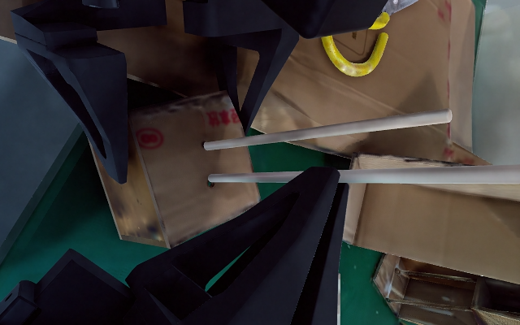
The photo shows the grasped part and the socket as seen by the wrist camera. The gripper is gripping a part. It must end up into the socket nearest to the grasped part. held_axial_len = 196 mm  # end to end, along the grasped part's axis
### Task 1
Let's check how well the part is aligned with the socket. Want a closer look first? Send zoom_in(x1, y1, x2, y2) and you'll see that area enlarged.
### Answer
zoom_in(180, 130, 280, 230)
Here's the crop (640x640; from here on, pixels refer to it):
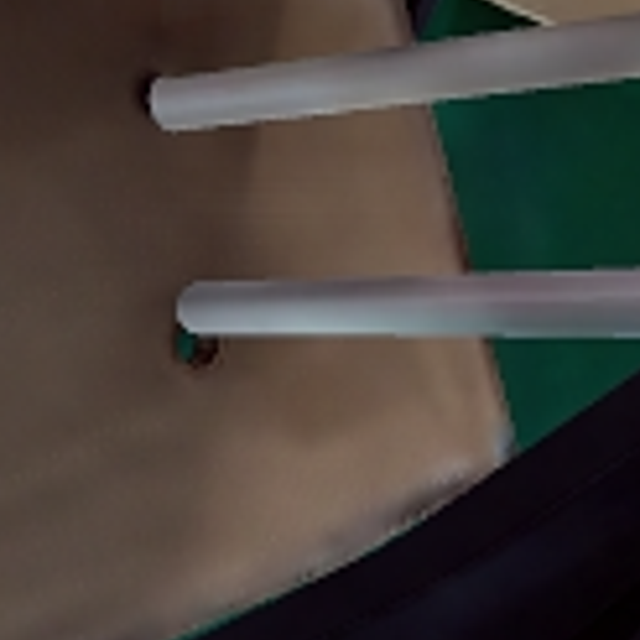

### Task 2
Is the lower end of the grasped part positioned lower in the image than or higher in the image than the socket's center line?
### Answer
Higher

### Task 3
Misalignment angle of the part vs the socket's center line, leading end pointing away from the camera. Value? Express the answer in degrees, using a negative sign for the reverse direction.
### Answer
7.1

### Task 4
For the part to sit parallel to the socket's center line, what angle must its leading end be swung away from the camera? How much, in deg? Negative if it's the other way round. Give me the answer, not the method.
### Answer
-7.1
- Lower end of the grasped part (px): (196, 308)
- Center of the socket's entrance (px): (198, 343)
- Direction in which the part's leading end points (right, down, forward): [-0.57, 0.04, 0.82]
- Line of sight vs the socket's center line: 33.9°
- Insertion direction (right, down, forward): [-0.66, 0.04, 0.75]

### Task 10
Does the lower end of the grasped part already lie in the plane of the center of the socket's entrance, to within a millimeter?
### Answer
Yes
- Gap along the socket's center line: 0.8 mm
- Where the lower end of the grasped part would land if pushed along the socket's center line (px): (191, 308)
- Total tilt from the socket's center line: 7.1°
